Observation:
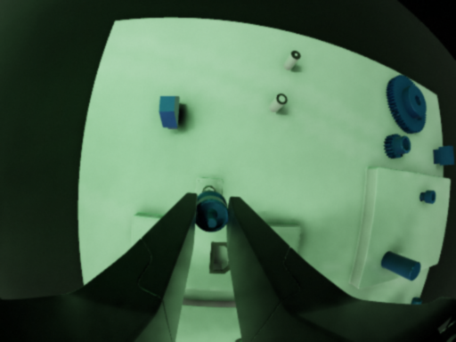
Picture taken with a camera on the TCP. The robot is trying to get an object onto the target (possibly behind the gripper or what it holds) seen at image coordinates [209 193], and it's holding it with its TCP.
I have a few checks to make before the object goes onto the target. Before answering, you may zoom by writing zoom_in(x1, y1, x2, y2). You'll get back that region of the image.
zoom_in(150, 160, 250, 260)
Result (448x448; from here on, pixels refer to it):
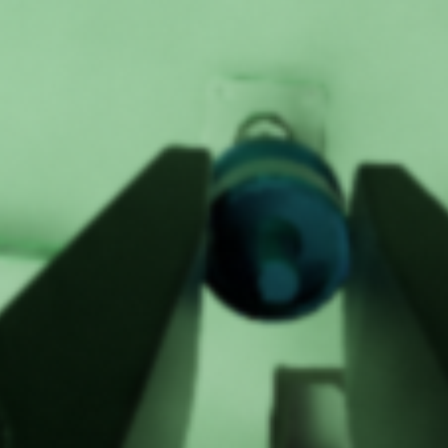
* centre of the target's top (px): (264, 147)
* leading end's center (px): (270, 205)
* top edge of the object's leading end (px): (270, 132)
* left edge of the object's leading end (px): (197, 205)
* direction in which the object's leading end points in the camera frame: [-0.10, -0.11, 0.99]
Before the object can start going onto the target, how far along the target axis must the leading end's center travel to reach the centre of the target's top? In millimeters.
Unclear from nearly end-on: probably 29 to 43 mm. A look from the side would settle it.
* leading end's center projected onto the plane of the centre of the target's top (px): (268, 170)
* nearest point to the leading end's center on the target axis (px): (265, 173)
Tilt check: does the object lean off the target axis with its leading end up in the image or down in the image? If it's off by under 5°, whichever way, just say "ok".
up
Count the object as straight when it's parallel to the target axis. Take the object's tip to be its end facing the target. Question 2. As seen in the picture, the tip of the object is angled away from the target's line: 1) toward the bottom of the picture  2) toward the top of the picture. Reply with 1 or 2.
2
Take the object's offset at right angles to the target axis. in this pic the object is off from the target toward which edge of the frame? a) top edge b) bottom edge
b
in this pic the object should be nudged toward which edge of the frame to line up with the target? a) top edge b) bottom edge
a
